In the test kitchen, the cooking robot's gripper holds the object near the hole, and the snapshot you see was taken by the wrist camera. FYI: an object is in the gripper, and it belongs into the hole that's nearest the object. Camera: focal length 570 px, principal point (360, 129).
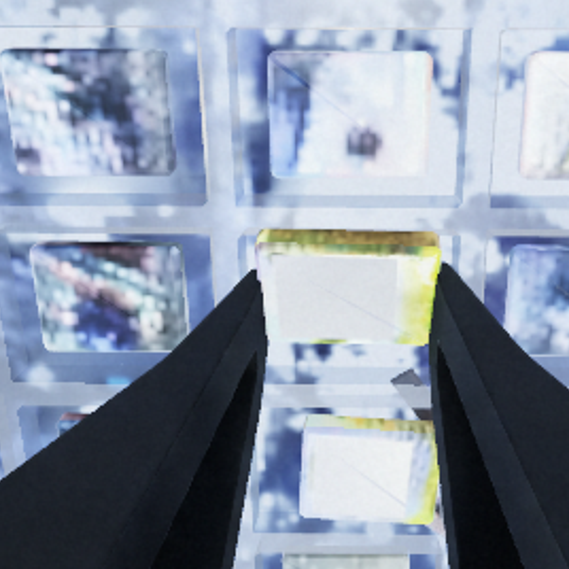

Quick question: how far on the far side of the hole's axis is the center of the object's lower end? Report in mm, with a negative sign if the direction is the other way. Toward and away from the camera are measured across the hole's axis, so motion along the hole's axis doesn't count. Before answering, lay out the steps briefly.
Leading end at (348, 278), hole at (348, 312)
Gap along the axis ≈ 11.3 mm
Pushed straight in, it lands at (349, 250)
Its miss has a component of 62.0 px toward the camera
Scale that way ≈ 4.23 px/mm
Offset = 62.0 / 4.23 = 14.7 mm
So: -14.7
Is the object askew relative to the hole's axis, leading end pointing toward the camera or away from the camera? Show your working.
Leading end at (348, 278)
10 mm back along its center line: (346, 321)
If it were straight, that would be at (347, 307)
The difference has a component of 15.6 px away from the camera
At about 5.08 px/mm, that's 15.6 / 5.08 = 3.1 mm
Its rear end leans asin(3.1 / 10) = 18° that way, so its leading end points toward the camera
So: Toward
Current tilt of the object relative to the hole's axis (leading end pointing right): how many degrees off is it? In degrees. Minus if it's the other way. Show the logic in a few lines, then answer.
Leading end at (348, 278)
10 mm back along its center line: (346, 321)
If it were straight, that would be at (347, 307)
The difference has a component of 0.1 px left
At about 5.76 px/mm, that's 0.1 / 5.76 = 0.0 mm
Its rear end leans asin(0.0 / 10) = 0° that way
So: 0
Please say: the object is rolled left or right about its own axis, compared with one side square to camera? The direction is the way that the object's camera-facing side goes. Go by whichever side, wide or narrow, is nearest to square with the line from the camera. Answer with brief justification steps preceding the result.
Across its leading end, its midline runs from (263, 276) to (434, 280)
Square to the camera, that would run from (263, 274) to (433, 282)
So it's rolled about 2° left
So: Left
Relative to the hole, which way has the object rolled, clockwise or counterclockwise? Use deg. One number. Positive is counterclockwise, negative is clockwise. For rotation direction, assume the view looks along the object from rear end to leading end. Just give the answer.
0
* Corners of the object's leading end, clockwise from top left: (257, 224), (440, 228), (428, 325), (268, 322)
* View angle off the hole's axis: 33°
